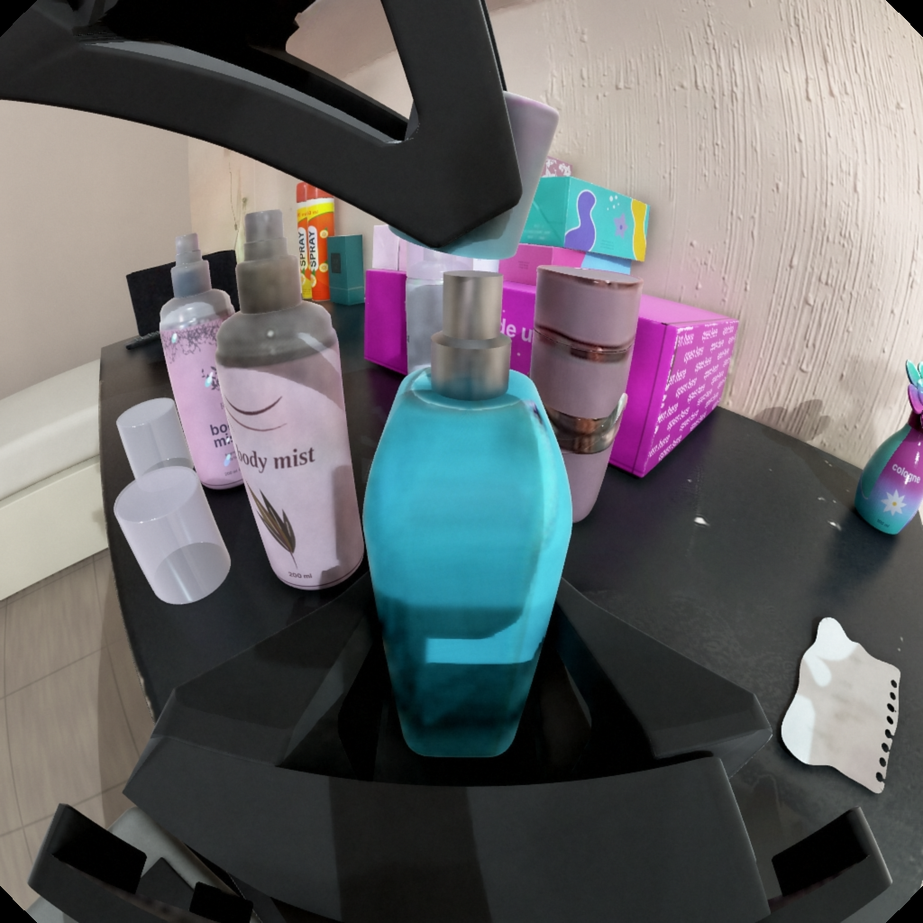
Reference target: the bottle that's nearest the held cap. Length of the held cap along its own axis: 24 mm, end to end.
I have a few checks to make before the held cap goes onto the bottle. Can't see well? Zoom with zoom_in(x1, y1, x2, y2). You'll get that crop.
zoom_in(370, 150, 570, 350)
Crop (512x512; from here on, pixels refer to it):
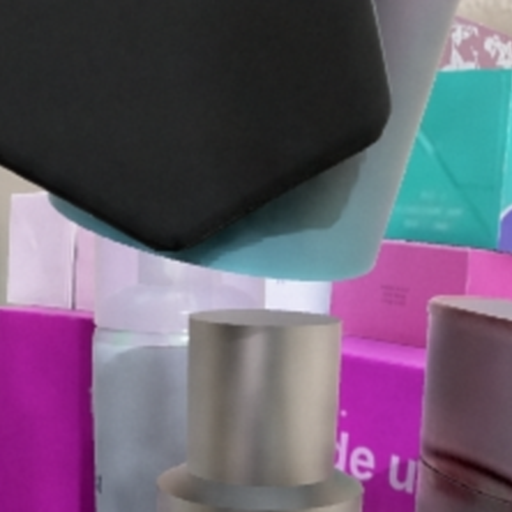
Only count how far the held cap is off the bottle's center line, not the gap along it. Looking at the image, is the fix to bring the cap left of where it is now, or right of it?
The fix is to bring it right.
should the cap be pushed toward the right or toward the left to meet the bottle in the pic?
toward the right
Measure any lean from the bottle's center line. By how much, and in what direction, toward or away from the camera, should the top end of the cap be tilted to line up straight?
14° away from the camera
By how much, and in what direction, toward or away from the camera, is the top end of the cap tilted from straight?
14° toward the camera
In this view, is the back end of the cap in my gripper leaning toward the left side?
No
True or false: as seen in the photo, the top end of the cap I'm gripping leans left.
False
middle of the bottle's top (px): (265, 316)
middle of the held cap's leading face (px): (213, 217)
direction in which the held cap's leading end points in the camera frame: [-0.23, 0.68, 0.70]
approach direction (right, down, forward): [-0.02, 0.85, 0.52]
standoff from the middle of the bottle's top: 6.6 mm
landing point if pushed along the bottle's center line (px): (212, 316)
